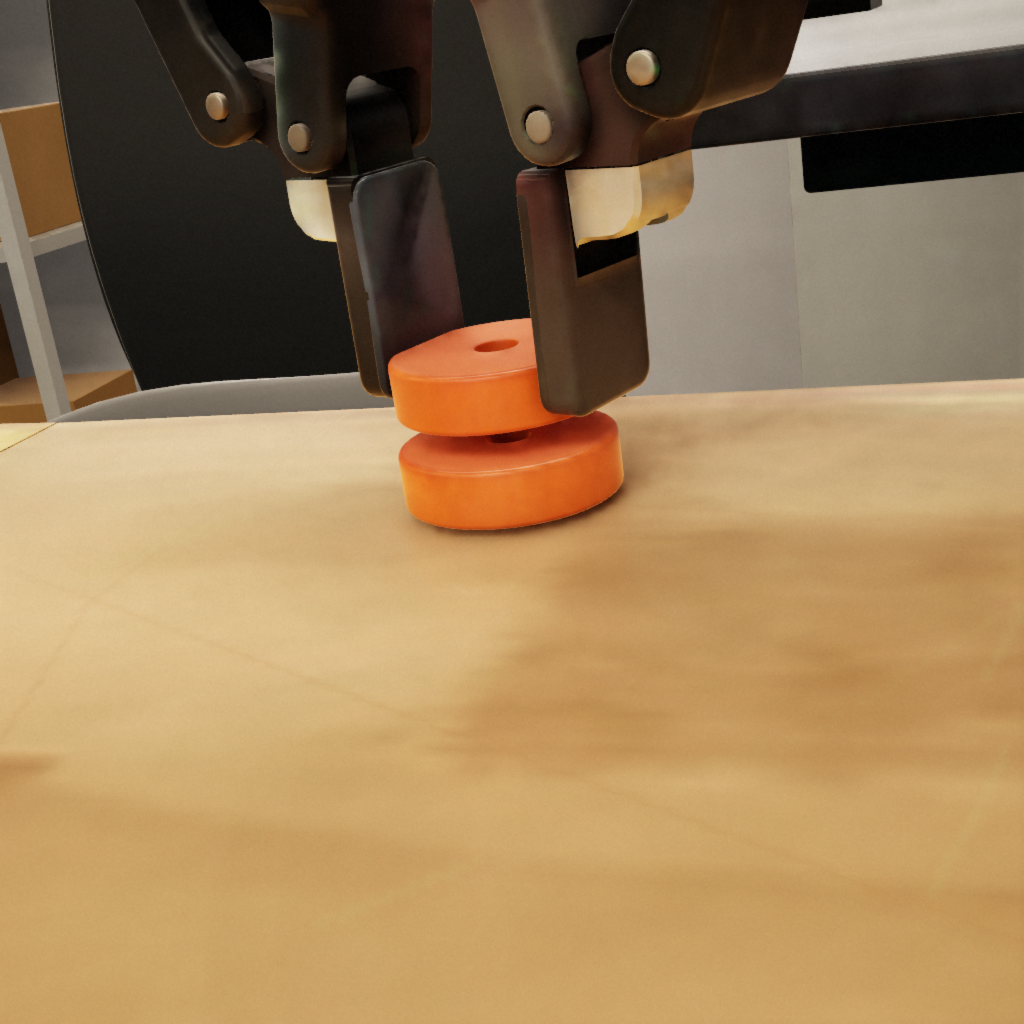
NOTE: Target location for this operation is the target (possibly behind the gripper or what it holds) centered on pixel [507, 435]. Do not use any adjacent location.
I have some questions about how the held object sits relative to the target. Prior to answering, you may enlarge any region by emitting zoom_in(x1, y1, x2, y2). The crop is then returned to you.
zoom_in(200, 190, 660, 650)
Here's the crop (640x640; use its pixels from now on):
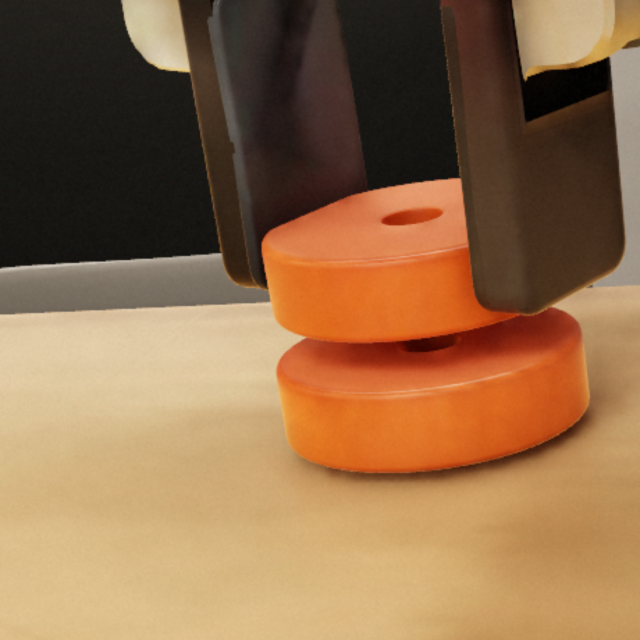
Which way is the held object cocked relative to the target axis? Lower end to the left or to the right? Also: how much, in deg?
right, 1°
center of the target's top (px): (427, 342)
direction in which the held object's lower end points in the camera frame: [0.14, 0.93, 0.35]
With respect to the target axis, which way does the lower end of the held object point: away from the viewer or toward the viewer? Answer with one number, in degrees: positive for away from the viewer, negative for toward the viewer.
1
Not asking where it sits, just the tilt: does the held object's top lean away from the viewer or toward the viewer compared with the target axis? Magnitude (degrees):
toward, 1°
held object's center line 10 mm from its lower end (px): (413, 217)
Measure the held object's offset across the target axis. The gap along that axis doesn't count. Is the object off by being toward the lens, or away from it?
Away from the lens, 4 mm.
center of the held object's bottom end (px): (425, 297)
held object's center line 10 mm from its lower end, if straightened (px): (414, 216)
